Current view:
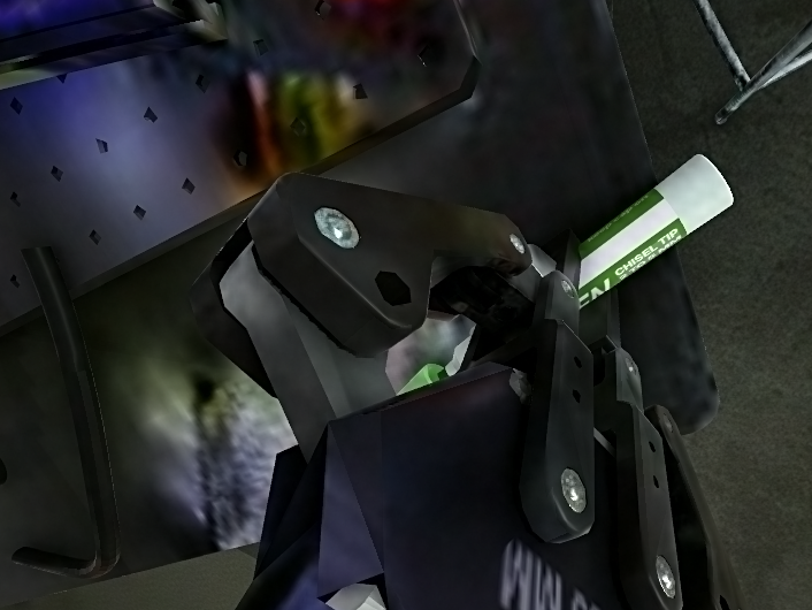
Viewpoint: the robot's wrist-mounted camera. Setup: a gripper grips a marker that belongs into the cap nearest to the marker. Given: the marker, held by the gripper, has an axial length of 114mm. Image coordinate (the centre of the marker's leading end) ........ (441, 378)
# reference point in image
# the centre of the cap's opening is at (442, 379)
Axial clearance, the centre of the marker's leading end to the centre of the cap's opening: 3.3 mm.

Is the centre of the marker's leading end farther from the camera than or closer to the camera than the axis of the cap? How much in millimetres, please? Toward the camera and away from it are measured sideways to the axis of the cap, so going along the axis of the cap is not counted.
Closer, 5.1 mm
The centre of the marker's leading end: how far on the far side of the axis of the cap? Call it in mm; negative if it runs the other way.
-5.1
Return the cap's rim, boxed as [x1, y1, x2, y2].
[428, 366, 455, 393]
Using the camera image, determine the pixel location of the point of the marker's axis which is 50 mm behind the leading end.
(546, 301)
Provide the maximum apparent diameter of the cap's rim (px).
34 px
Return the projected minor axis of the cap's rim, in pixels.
18 px
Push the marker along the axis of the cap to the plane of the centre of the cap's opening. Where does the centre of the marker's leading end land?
(436, 383)
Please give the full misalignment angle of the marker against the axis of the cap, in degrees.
9.2°
